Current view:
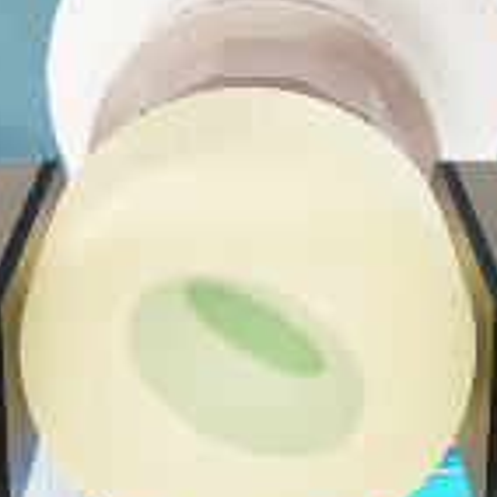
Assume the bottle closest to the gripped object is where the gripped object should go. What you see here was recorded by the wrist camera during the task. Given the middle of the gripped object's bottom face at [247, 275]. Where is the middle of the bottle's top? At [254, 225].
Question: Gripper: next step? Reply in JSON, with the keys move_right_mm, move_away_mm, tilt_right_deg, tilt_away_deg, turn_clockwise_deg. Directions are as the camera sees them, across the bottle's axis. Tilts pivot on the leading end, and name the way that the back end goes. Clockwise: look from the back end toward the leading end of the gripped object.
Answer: {"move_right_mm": -0.2, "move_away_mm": 0.1, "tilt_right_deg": -4, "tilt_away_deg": 0, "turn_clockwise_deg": 0}

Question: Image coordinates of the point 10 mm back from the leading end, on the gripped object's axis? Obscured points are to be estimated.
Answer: [247, 323]

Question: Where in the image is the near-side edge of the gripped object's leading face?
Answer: [281, 85]

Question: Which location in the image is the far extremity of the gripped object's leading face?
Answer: [217, 450]

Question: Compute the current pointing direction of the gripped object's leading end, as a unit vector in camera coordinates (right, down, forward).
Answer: [0.00, -0.29, 0.96]

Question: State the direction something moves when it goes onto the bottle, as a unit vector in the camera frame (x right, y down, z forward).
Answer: [0.07, -0.28, 0.96]

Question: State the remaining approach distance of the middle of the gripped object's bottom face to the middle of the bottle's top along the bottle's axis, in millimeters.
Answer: 12.6 mm

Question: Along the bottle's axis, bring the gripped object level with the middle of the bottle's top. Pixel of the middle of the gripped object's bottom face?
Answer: [256, 224]

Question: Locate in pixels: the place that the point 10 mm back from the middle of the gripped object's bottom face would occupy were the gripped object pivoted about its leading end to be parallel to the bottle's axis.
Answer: [239, 322]
